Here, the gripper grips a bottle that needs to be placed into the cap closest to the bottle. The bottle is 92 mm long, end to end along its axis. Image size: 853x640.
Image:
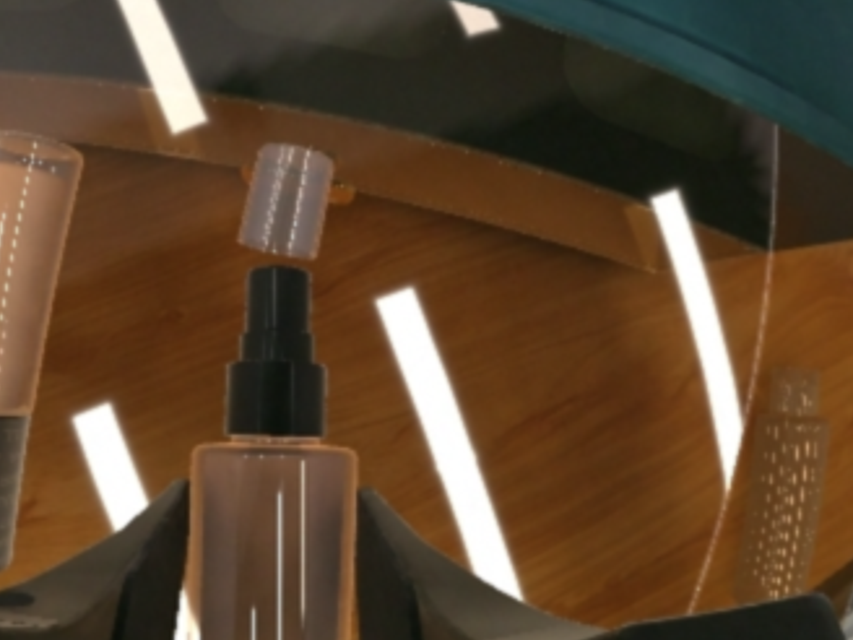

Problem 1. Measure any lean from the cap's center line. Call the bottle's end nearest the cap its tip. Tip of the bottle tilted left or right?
Left
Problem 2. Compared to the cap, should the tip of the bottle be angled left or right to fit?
Right.
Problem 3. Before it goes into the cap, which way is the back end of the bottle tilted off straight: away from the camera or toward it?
The back end is tilted 10° toward the camera.
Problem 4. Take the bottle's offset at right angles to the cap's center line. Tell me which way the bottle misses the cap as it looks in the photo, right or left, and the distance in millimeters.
Right, 2 millimeters
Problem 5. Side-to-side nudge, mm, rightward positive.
-2 mm
